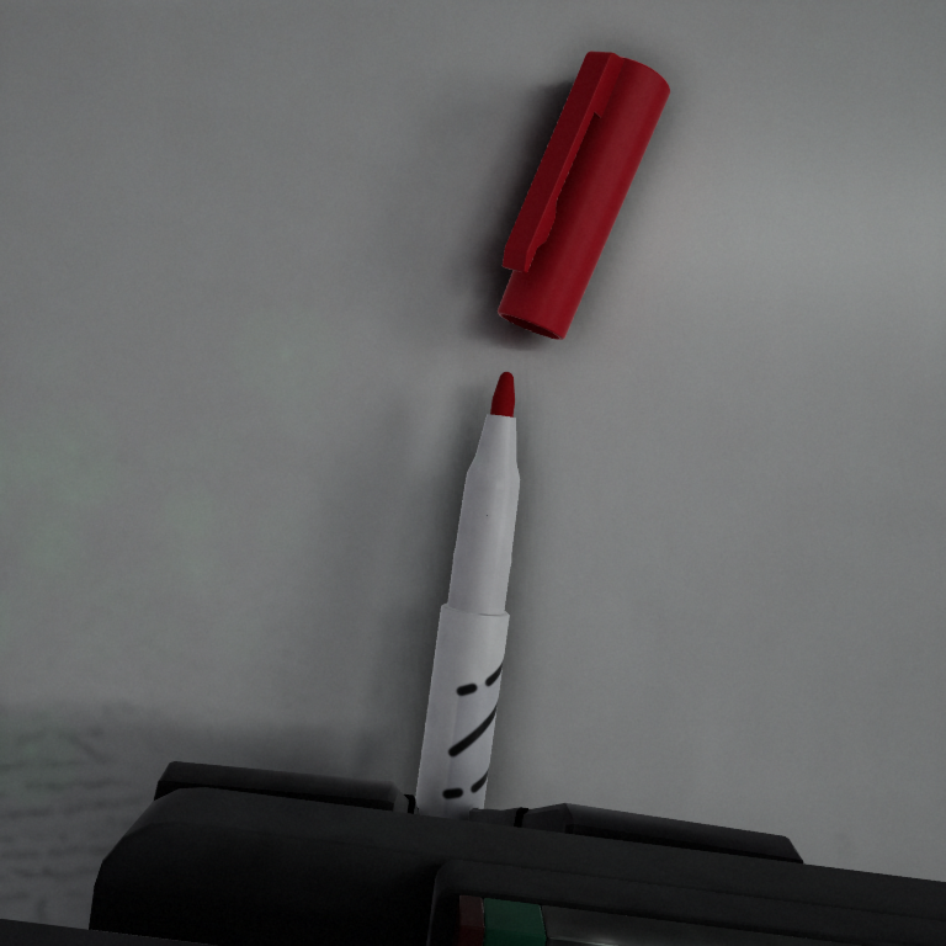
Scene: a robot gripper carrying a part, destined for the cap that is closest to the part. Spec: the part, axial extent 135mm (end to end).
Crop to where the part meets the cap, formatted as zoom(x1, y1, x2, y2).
zoom(300, 260, 610, 570)
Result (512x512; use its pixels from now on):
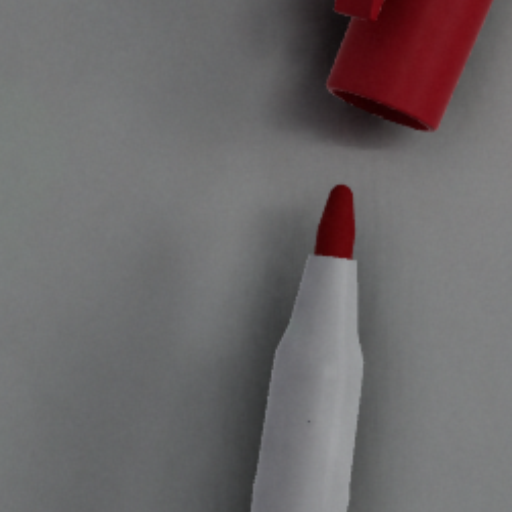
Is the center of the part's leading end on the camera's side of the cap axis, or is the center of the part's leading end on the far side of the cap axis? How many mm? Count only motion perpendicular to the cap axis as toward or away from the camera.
3 mm to the camera's side
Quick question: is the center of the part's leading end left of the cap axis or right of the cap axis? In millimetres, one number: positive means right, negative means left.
-1
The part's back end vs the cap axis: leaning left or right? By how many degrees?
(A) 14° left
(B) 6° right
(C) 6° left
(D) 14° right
D
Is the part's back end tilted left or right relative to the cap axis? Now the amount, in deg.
14° right
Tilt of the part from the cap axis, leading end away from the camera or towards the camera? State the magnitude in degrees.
2° away
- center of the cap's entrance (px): (380,110)
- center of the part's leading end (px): (342,184)
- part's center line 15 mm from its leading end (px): (320,351)
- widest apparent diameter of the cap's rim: 104 px
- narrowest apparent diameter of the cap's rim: 12 px
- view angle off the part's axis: 84°
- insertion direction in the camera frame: [0.38, -0.93, -0.04]
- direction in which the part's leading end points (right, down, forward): [0.13, -0.99, 0.00]
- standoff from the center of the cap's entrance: 8 mm
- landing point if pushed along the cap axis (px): (375,103)
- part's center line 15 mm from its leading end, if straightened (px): (279,340)
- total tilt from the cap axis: 15°
